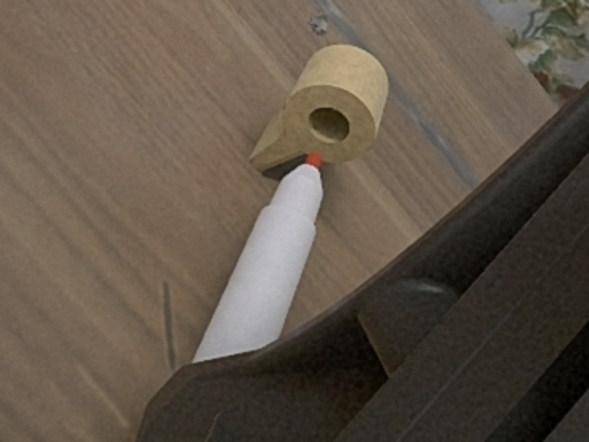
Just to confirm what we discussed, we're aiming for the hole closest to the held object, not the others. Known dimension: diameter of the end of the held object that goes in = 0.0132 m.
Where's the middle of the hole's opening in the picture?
(328, 125)
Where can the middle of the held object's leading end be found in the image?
(316, 152)
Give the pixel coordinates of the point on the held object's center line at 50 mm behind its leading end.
(257, 298)
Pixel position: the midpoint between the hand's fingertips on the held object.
(199, 403)
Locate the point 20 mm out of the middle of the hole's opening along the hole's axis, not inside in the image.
(313, 163)
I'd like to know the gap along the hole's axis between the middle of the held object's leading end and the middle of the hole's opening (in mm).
12.1 mm
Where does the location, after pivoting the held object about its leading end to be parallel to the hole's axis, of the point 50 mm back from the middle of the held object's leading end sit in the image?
(264, 282)
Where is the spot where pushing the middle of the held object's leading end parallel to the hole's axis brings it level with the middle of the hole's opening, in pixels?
(326, 130)
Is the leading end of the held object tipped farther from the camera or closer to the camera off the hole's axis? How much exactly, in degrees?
Closer, 10 deg
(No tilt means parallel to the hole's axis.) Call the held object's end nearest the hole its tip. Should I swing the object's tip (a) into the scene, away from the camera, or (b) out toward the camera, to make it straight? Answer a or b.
a
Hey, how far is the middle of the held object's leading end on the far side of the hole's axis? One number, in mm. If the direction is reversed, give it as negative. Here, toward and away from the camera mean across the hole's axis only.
2.2
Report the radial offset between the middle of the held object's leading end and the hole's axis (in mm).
2.2 mm
